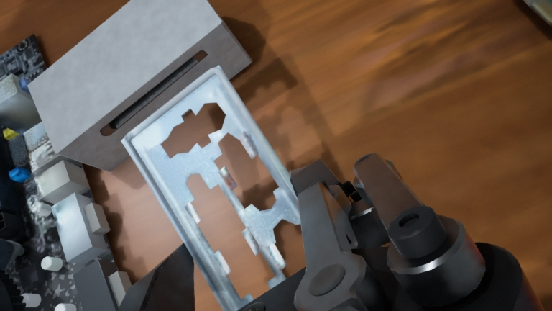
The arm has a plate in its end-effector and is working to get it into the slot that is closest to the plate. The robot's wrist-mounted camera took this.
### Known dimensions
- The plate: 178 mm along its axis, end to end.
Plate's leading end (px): (167, 101)
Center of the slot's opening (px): (152, 93)
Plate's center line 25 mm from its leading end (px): (199, 152)
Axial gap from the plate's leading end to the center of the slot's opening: 26.3 mm
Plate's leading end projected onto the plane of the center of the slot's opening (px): (141, 56)
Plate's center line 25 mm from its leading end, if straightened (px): (194, 148)
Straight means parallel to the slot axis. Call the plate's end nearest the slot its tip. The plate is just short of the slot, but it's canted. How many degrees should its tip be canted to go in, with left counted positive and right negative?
-2°
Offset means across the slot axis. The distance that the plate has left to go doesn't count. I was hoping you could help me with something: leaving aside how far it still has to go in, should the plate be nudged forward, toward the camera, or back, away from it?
back
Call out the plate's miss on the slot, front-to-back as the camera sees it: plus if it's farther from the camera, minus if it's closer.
-25.0 mm
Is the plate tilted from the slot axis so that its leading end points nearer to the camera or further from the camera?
Nearer
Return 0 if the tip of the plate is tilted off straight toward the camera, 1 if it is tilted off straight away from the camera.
0
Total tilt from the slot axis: 13°
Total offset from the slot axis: 25.3 mm
